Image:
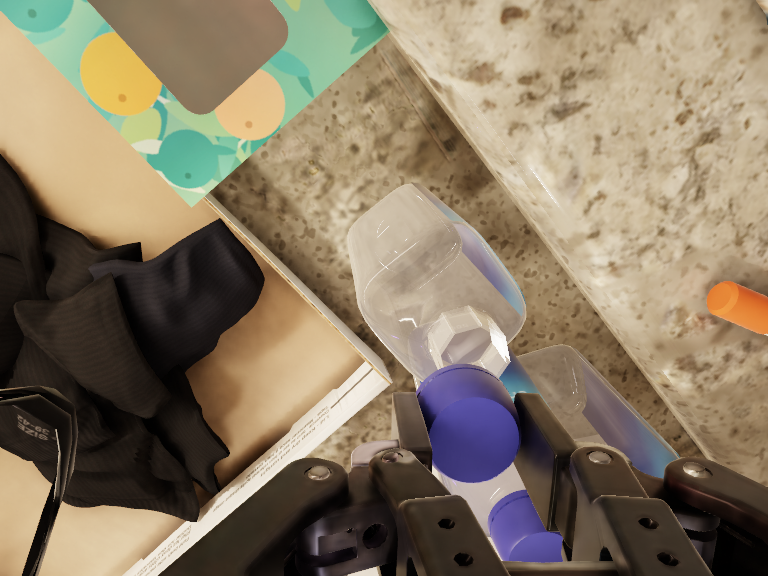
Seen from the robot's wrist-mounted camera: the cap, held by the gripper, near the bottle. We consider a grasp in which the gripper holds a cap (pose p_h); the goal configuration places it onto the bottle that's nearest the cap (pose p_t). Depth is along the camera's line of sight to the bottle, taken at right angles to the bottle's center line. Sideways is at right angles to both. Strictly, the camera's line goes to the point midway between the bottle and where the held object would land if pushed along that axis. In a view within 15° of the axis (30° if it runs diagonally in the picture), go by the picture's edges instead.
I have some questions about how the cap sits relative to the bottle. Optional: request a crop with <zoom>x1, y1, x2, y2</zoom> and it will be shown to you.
<zoom>300, 210, 550, 460</zoom>
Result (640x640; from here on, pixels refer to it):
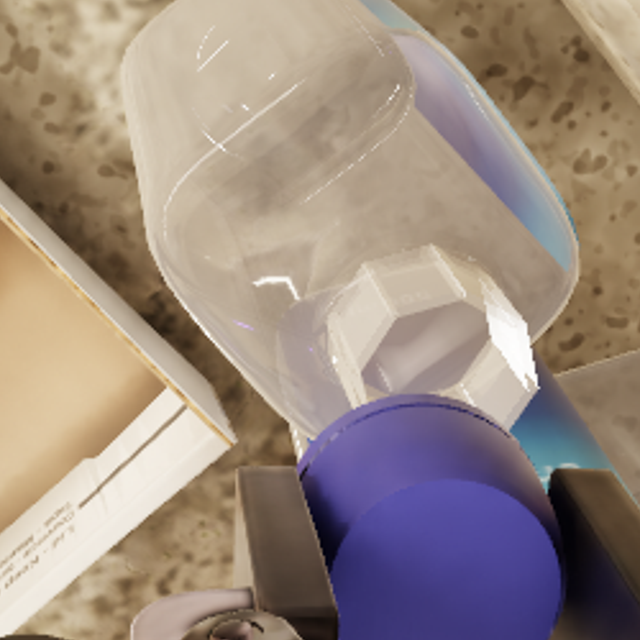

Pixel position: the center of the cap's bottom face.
(410, 515)

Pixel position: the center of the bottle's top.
(445, 380)

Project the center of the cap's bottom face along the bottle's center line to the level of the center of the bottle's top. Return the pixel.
(376, 437)

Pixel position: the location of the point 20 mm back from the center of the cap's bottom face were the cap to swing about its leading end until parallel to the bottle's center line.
(453, 611)

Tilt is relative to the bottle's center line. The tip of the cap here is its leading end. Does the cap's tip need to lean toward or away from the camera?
It needs to lean toward the camera.

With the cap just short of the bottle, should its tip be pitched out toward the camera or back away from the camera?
Out toward the camera

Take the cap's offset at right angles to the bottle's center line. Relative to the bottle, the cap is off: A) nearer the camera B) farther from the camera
B

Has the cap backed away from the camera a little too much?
Yes
